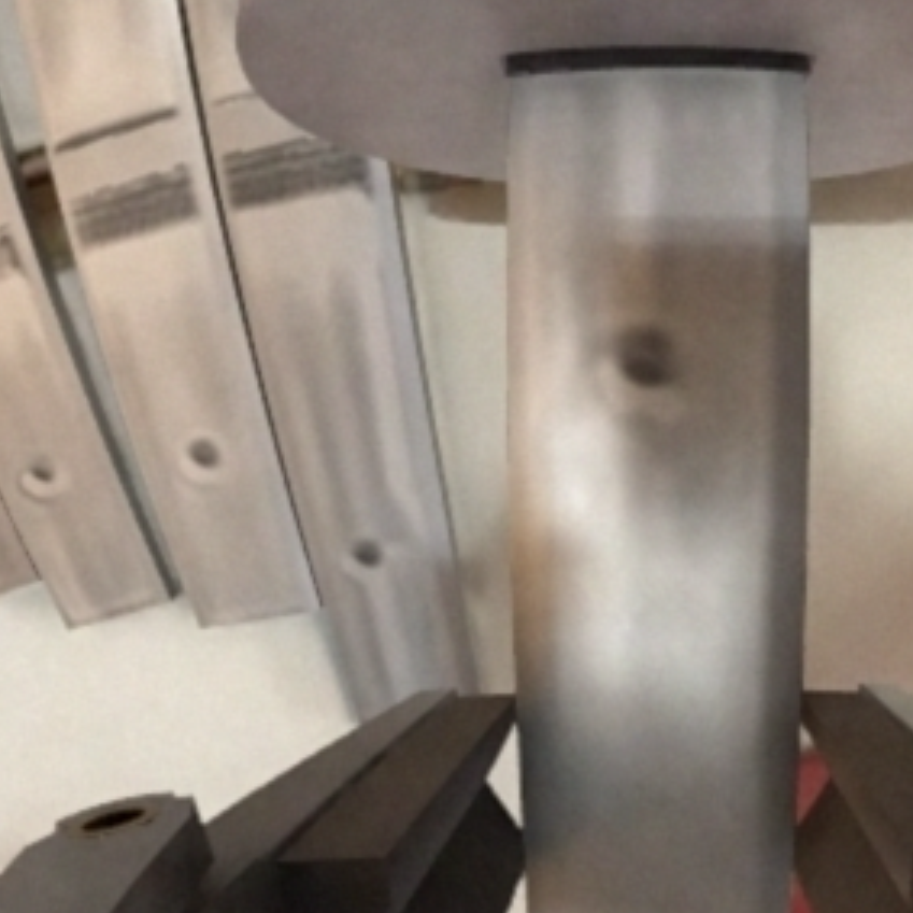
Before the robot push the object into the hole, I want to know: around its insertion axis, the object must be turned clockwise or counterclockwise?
Clockwise

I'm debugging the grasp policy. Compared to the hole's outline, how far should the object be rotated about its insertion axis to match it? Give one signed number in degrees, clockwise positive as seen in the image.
2.9°

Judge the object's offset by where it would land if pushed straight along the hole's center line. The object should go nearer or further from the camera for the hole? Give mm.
Nearer, 3 mm.
